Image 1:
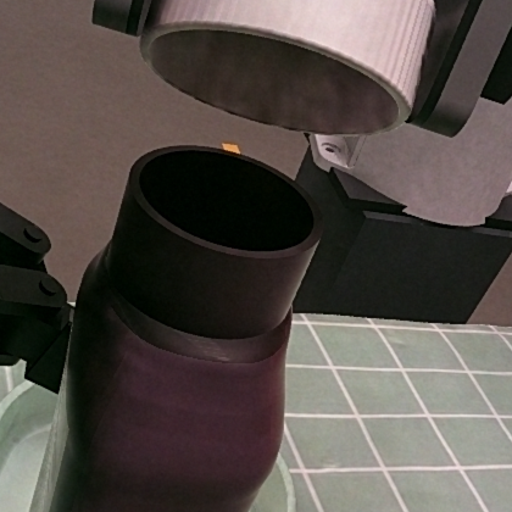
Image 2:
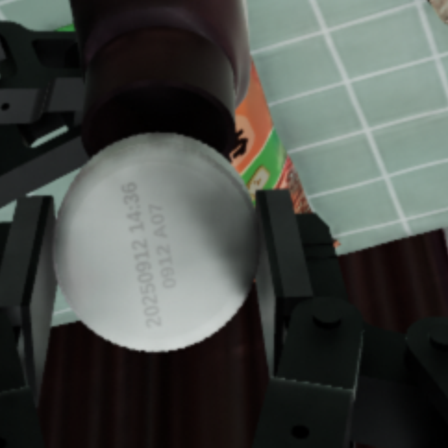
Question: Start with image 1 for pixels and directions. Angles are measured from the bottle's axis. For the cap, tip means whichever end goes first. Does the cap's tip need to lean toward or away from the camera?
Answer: It needs to lean away from the camera.
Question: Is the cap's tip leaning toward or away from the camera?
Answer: It's leaning toward the camera.
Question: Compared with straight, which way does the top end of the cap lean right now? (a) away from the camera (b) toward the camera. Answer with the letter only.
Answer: a
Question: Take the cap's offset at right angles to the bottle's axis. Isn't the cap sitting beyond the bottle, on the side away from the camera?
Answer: No
